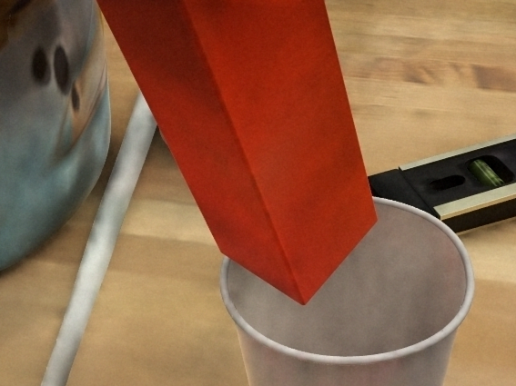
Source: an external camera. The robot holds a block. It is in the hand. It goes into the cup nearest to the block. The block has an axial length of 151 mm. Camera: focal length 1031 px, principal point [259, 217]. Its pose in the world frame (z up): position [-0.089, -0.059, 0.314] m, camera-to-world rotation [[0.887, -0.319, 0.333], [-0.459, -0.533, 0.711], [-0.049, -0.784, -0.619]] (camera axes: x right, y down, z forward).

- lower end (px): [298, 236]
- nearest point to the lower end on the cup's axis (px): [346, 249]
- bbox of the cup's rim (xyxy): [227, 197, 466, 355]

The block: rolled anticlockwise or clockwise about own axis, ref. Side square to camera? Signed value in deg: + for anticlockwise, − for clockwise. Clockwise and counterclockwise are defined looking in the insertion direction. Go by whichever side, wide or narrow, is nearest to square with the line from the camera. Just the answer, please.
33

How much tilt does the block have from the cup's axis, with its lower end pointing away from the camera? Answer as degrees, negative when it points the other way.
18

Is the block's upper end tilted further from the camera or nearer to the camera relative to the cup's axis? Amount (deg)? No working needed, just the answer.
18 degrees nearer

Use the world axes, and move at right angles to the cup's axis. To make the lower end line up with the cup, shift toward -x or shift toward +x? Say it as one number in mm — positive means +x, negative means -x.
9.6

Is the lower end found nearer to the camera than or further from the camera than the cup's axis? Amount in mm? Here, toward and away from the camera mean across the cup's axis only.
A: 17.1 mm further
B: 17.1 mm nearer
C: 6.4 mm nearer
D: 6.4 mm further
D

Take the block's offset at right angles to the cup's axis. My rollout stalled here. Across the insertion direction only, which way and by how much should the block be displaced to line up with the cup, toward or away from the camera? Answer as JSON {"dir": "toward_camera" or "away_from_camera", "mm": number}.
{"dir": "toward_camera", "mm": 6.4}
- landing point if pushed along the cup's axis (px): [299, 257]
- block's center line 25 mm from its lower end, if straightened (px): [296, 171]
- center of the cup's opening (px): [346, 269]

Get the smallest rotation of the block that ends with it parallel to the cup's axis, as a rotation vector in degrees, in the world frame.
[-10, 17, 0]

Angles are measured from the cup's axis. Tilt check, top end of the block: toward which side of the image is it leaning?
Left

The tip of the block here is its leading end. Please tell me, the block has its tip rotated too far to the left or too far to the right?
Too far to the right.

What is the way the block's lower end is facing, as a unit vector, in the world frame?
[0.30, 0.18, -0.94]
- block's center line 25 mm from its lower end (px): [282, 191]
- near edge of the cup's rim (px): [350, 357]
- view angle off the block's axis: 34 degrees
